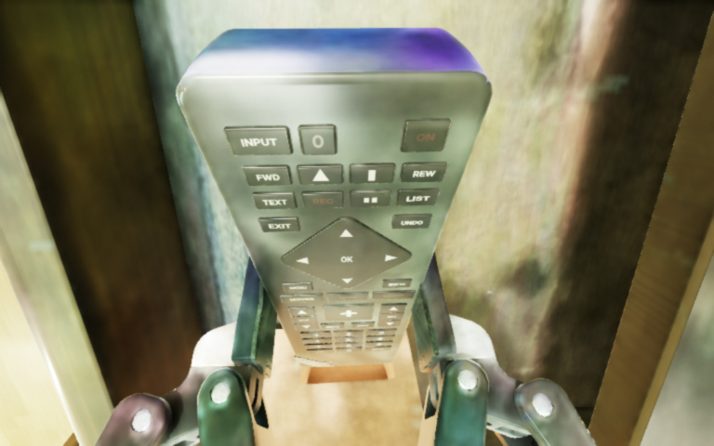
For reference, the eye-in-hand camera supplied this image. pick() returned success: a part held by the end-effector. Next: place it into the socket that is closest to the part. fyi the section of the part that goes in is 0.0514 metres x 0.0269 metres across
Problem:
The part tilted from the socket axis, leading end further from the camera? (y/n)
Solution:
yes

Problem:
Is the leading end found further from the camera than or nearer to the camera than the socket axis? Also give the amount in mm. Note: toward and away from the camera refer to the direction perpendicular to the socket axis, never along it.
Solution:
0.2 mm nearer

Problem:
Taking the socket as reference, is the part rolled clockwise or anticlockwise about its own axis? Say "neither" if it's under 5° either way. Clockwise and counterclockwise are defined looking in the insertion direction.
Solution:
neither

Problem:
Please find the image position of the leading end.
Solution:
(346, 341)

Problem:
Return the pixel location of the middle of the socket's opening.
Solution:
(347, 358)

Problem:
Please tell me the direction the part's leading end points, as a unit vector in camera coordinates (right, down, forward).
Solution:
[-0.01, 0.61, 0.79]

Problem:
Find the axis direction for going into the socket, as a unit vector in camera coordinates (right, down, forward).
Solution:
[0.00, 0.80, 0.60]

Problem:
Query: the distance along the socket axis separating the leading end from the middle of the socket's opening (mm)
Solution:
17.3

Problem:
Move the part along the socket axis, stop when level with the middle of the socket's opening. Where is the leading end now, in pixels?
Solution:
(347, 358)
